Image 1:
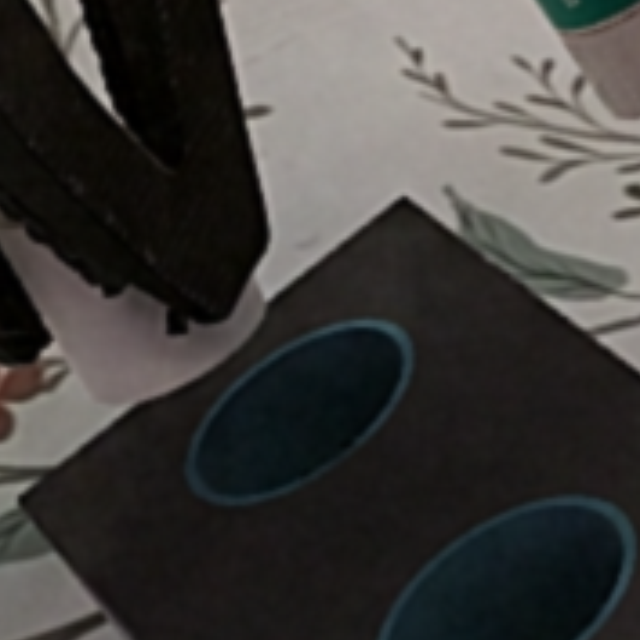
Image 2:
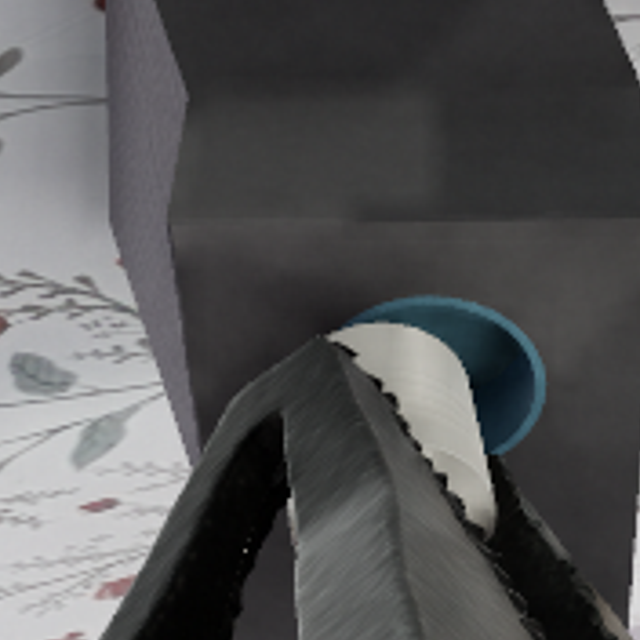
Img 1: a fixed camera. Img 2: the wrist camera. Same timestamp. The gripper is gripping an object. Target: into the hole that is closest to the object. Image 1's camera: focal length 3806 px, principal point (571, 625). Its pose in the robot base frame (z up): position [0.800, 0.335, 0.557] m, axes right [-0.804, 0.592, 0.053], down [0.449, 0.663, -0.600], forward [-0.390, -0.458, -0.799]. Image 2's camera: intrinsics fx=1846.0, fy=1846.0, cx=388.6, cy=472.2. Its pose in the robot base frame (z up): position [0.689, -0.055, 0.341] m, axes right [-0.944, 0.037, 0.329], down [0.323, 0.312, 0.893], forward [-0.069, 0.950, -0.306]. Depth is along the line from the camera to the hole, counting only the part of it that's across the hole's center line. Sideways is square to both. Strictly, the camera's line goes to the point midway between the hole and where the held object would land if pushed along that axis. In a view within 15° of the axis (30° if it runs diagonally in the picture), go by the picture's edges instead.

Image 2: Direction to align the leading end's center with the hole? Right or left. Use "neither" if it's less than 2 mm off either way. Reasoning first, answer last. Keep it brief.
Leading end at (375, 401), hole at (429, 389)
Gap along the axis ≈ 10.1 mm
Pushed straight in, it lands at (377, 340)
Its miss has a component of 52.4 px left
Scale that way ≈ 9.14 px/mm
Offset = 52.4 / 9.14 = 5.7 mm
Final answer: Right

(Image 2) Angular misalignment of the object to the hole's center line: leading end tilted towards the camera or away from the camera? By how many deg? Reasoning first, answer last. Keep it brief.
If it were straight, the object would be seen about 41° from end-on
It's seen about 36° from end-on
Its tail end leans 41 - 36 = 5° towards the camera, so its leading end points away from the camera
Final answer: Away, 5 degrees

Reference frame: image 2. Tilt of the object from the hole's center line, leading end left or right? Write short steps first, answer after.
Leading end at (375, 401)
10 mm back along its center line: (384, 459)
If it were straight, that would be at (373, 466)
The difference has a component of 11.0 px right
At about 10.0 px/mm, that's 11.0 / 10.0 = 1.1 mm
Its tail end leans asin(1.1 / 10) = 6° that way, so its leading end points left
Final answer: Left

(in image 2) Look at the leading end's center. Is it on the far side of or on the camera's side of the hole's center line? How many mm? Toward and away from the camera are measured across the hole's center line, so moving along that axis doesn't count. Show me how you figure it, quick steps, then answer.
Image 2: leading end at (375, 401), hole at (429, 389)
Image 1: leading end at (176, 346), hole at (298, 410)
Let g be the gap along the axis, d the offset away from image 2's camera, and s the offset to the right in image 2
s ≈ -5.7 mm
In image 2 it looks 1.3 mm out along the axis: 0.65 g + 0.76 d + 0.02 s = 1.3
In image 1 it looks 11.9 mm out along the axis: 0.88 g - 0.48 d + 0.03 s = 11.9
Solving: g = 10.0 mm, d = -6.7 mm
Final answer: Camera's side, 6.7 mm

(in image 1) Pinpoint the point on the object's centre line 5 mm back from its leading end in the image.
(152, 304)

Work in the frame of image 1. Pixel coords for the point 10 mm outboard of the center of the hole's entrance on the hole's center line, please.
(245, 335)

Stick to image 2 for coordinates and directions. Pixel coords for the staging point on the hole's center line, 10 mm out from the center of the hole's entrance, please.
(429, 449)

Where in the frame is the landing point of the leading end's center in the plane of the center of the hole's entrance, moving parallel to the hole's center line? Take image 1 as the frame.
(230, 421)
